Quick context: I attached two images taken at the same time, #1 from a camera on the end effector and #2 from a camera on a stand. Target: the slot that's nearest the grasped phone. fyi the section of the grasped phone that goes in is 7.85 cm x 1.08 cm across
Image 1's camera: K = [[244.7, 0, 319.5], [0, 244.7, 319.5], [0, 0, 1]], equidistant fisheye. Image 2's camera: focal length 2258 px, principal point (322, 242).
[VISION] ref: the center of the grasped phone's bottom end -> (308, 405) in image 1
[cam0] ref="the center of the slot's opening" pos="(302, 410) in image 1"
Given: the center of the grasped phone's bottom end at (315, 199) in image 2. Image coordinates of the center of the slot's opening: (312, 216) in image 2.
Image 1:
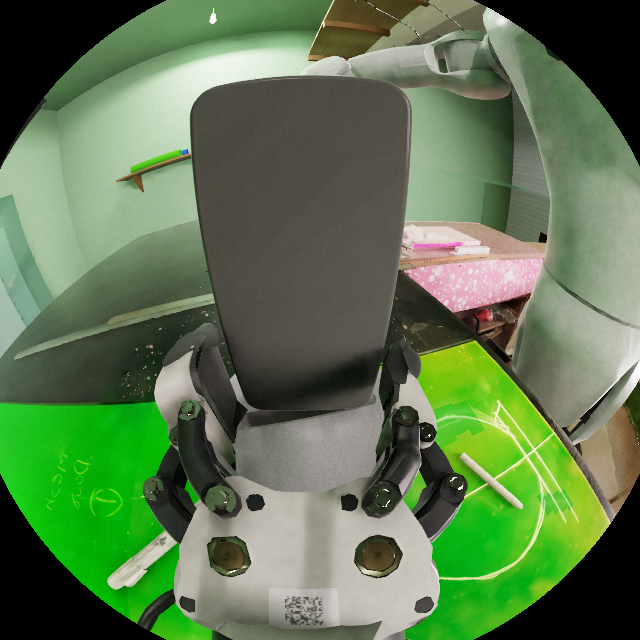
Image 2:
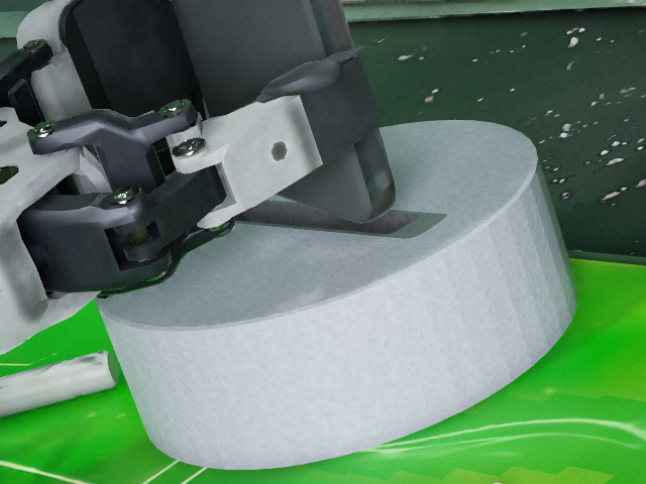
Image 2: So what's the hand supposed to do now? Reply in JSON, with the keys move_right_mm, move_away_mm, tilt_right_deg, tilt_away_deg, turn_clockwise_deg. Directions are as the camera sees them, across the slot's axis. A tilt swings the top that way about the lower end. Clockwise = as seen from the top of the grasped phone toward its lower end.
{"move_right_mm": -2.2, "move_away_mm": 4.1, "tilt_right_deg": -1, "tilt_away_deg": 3, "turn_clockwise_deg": -10}
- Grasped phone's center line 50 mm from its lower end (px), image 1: (305, 346)
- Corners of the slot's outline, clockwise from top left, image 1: (243, 413), (358, 391), (363, 404), (244, 428)
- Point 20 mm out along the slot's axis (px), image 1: (298, 392)
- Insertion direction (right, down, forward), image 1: [0.06, 0.82, 0.56]
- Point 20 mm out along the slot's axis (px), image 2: (291, 154)
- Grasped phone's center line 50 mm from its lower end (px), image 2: (264, 40)
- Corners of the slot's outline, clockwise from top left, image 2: (211, 218), (240, 200), (422, 214), (392, 234)
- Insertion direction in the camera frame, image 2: [0.31, 0.89, 0.34]
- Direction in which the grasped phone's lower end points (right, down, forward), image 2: [0.28, 0.87, 0.40]
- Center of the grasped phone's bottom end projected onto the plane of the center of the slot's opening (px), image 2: (321, 218)
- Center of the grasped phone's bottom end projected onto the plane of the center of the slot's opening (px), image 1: (309, 410)

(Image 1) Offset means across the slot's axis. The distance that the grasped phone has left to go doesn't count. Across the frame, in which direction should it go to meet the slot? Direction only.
left

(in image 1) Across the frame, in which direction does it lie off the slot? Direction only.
right
